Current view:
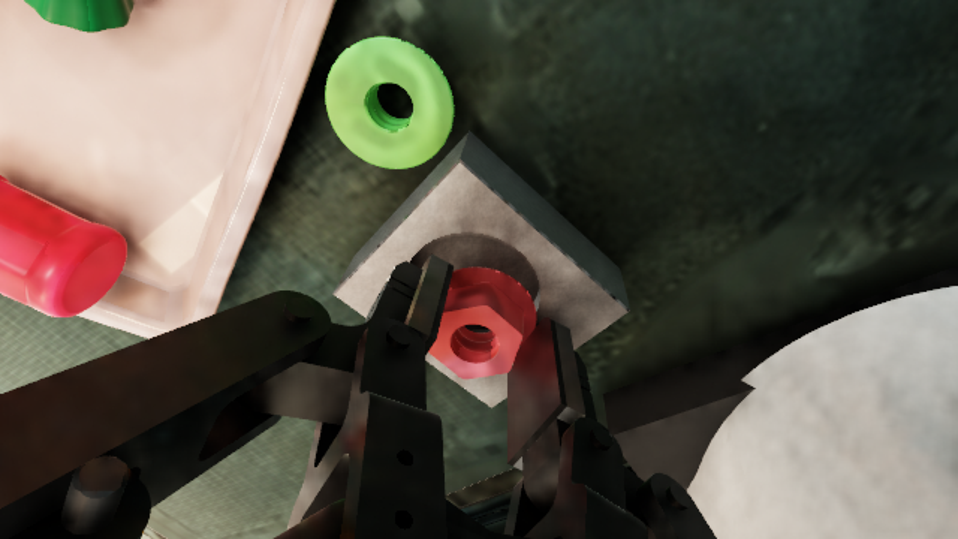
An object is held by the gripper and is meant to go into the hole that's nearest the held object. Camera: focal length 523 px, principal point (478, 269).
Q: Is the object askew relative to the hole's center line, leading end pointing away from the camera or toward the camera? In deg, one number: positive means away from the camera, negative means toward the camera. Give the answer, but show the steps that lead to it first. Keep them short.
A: Leading end at (478, 315)
10 mm back along its center line: (475, 336)
If it were straight, that would be at (475, 337)
The difference has a component of 0.8 px toward the camera
At about 2.83 px/mm, that's 0.8 / 2.83 = 0.3 mm
Its rear end leans asin(0.3 / 10) = 2° that way, so its leading end points away from the camera
So: +2
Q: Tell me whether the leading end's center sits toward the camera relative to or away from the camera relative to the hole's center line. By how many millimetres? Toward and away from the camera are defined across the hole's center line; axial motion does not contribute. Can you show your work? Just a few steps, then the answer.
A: Leading end at (478, 315), hole at (471, 293)
Gap along the axis ≈ 1.0 mm
Pushed straight in, it lands at (479, 313)
Its miss has a component of 18.7 px away from the camera
Scale that way ≈ 2.8 px/mm
Offset = 18.7 / 2.8 = 6.7 mm
So: Away, 6.7 mm
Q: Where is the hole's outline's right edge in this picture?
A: (538, 305)
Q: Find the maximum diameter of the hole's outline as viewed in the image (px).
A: 137 px
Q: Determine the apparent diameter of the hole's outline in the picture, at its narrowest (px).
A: 112 px
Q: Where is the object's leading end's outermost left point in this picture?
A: (422, 306)
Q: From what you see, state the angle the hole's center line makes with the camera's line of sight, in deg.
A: 35°
